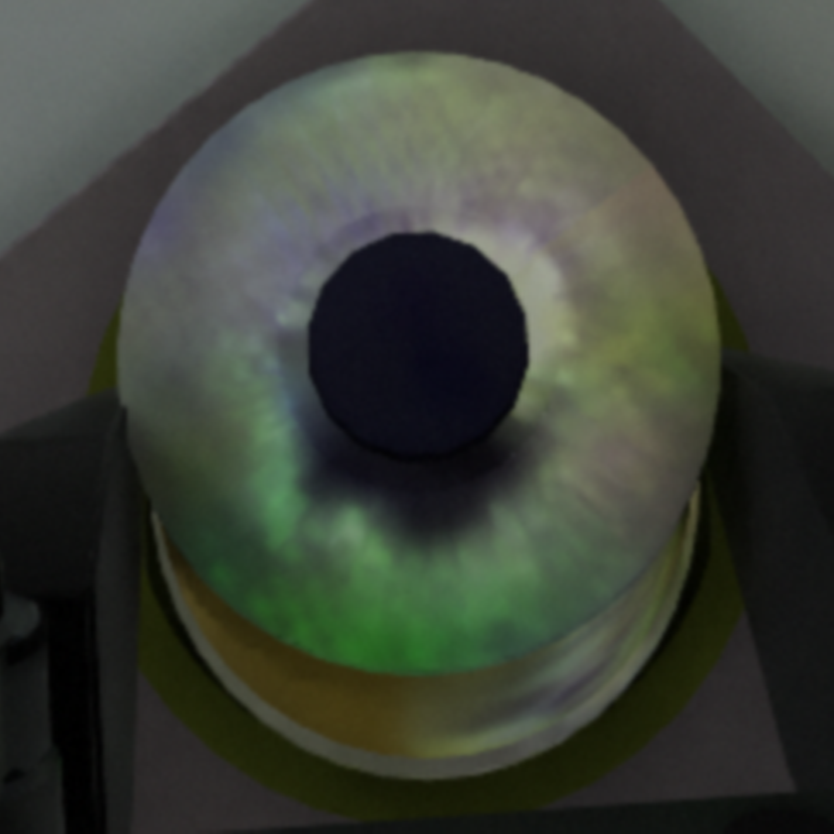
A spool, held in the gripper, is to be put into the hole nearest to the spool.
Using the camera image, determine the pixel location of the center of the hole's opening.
(423,445)
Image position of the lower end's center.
(424,479)
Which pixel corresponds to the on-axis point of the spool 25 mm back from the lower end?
(418,359)
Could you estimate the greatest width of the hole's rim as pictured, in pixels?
622 px
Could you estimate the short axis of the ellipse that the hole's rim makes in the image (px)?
597 px
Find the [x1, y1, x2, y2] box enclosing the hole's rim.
[125, 152, 723, 774]
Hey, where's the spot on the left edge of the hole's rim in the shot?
(124,461)
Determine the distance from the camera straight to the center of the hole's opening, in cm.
24.9 cm
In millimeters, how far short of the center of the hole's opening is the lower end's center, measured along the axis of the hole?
2.2 mm
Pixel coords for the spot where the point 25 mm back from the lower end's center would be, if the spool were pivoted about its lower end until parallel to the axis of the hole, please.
(417,357)
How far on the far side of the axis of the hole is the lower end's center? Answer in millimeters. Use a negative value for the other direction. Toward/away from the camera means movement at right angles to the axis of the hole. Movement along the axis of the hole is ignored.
-3.0
